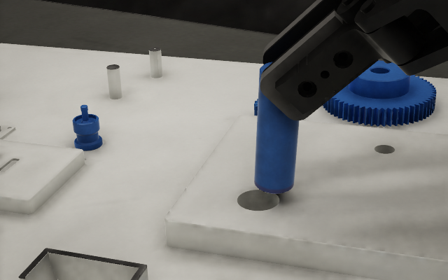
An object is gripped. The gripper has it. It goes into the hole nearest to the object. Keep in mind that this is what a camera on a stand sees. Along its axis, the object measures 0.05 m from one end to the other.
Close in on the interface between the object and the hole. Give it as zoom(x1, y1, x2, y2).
zoom(180, 70, 370, 260)
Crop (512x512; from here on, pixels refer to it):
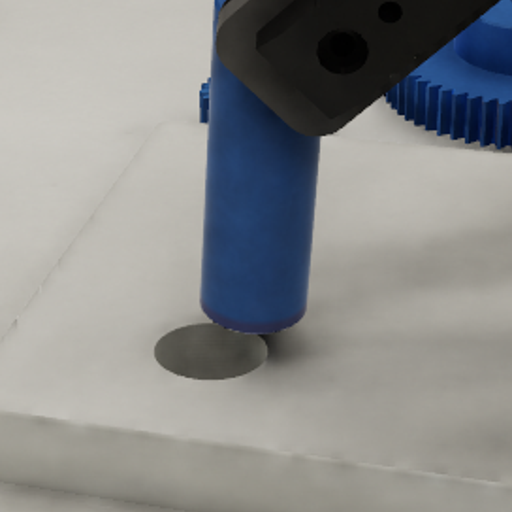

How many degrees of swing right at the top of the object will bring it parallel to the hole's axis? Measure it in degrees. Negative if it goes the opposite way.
-3

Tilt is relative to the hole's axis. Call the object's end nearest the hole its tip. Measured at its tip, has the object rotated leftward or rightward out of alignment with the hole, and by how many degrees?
Leftward, 3°

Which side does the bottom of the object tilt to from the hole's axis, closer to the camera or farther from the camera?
Farther

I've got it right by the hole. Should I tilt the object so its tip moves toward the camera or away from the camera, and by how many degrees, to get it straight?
Tip toward the camera, 6°

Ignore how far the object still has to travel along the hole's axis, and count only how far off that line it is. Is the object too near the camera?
No

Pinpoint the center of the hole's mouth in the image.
(210, 350)

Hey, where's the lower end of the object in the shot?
(253, 305)

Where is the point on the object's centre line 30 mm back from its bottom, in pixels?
(264, 129)

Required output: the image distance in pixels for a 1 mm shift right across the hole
6.7

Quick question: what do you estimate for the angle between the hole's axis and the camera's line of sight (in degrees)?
60°

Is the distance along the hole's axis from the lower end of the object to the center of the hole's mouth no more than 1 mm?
No

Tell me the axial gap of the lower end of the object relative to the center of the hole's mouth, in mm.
6.5 mm

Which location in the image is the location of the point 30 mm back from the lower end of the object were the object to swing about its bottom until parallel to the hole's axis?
(253, 120)

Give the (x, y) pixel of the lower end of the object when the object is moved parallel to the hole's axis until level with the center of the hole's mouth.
(252, 343)
